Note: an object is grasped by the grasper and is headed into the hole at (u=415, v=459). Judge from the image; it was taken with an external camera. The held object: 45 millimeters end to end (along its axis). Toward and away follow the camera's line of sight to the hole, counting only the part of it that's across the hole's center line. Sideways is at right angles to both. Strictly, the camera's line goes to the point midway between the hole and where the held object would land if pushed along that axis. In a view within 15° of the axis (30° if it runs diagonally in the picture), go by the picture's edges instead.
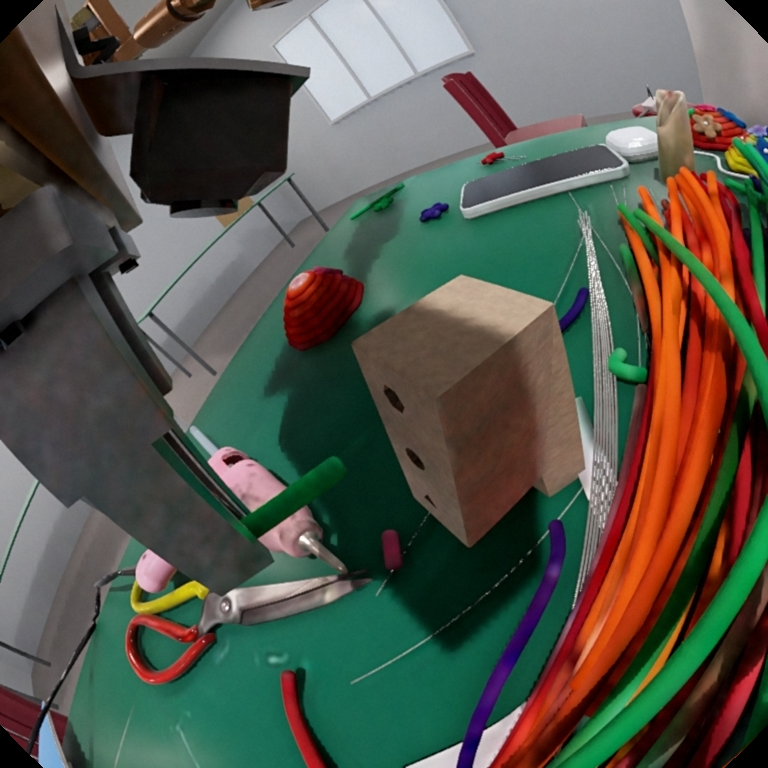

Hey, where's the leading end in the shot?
(342, 463)

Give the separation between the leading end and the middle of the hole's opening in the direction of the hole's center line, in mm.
13.5 mm

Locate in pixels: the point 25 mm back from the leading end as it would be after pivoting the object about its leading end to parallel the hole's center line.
(258, 524)

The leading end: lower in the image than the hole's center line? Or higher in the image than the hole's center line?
Higher

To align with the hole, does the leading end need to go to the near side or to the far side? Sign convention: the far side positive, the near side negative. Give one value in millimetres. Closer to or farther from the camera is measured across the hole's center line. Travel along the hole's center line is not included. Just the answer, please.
-4.6

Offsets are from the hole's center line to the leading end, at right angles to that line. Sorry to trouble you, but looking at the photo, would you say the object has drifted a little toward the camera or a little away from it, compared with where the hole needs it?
away

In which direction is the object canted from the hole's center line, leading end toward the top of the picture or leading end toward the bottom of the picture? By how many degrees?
0°
